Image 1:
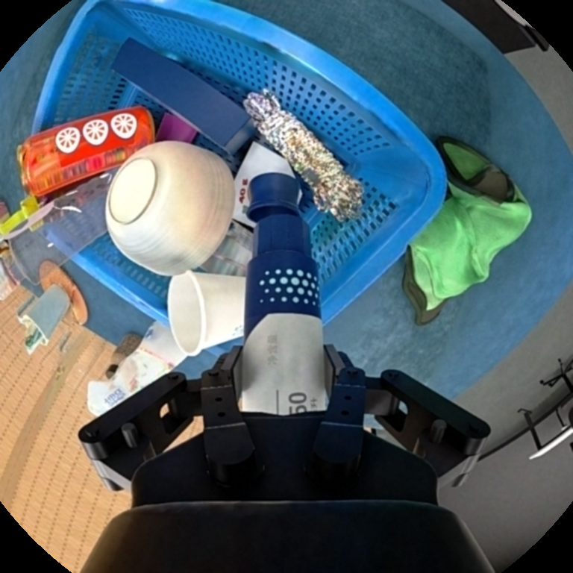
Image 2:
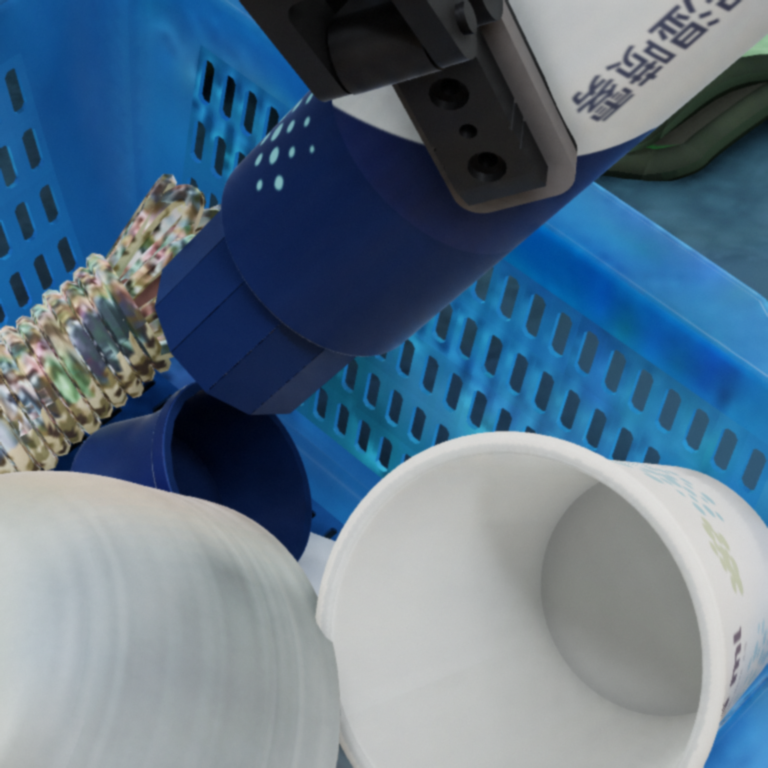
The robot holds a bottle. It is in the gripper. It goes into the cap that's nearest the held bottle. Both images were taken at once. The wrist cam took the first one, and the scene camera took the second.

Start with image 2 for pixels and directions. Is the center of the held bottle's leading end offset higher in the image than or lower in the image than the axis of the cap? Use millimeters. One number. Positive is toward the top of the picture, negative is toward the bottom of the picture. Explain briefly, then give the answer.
Leading end at (239, 331), cap at (240, 477)
Gap along the axis ≈ 25.0 mm
Pushed straight in, it lands at (157, 372)
Its miss has a component of 130.6 px toward the top of the picture
Scale that way ≈ 4.5 px/mm
Offset = 130.6 / 4.5 = 29.0 mm
Answer: 29.0
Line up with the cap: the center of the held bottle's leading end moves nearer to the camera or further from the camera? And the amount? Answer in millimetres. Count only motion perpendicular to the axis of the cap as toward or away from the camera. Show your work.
Image 2: leading end at (239, 331), cap at (240, 477)
Image 1: leading end at (282, 230), cap at (273, 216)
Let g be the gap along the axis, d the offset away from image 2's camera, and s the offset downward in image 2
s ≈ -29.0 mm
In image 2 it looks 12.2 mm out along the axis: 0.78 g + 0.63 d + 0.03 s = 12.2
In image 1 it looks 7.0 mm across the axis (right is positive): 0.84 d - 0.54 s = 7.0
Solving: g = 25.1 mm, d = -10.3 mm
Answer: Further, 10.3 mm
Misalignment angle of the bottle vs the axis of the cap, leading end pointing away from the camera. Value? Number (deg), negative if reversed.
7
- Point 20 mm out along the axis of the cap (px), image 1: (272, 237)
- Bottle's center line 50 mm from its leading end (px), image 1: (282, 295)
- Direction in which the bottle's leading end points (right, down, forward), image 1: [-0.01, -0.93, 0.37]
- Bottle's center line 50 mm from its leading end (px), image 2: (377, 200)
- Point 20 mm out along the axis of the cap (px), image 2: (305, 448)
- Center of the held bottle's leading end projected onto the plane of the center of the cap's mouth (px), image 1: (282, 201)
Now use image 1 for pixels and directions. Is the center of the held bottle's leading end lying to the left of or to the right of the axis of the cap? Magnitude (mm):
Right, 7.6 mm
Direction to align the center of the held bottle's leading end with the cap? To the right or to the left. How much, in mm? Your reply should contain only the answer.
Left, 7.6 mm
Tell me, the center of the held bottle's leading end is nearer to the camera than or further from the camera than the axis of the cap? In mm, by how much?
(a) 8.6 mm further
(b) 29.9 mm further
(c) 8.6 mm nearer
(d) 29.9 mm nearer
d
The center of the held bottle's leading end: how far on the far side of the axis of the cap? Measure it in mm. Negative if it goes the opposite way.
-29.9
